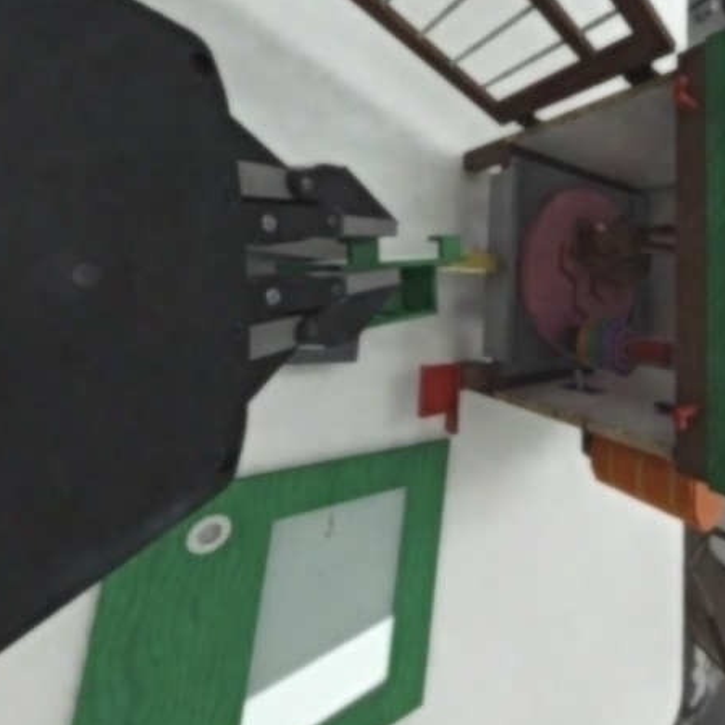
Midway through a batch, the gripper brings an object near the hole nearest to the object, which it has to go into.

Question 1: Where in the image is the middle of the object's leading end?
[347, 290]

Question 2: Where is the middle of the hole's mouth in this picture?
[263, 287]

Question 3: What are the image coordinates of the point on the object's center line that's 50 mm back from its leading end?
[411, 294]

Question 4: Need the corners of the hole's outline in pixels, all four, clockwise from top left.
[177, 240], [343, 261], [333, 326], [160, 322]

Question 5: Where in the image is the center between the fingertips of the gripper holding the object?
[364, 252]

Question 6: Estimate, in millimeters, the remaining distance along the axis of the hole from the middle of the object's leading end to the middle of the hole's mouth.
Can't tell exactly from nearly end-on: roughly 17 to 42 mm. A side view would settle it.

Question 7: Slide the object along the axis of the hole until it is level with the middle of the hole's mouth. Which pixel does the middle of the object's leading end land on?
[329, 289]

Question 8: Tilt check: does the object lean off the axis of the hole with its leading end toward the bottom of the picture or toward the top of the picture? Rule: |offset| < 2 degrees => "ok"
ok

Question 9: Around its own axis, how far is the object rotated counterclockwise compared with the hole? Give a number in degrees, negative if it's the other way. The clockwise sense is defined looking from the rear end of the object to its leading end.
+11.3

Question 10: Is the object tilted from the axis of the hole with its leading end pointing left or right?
Left

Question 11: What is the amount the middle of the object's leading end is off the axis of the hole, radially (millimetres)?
30.2 mm
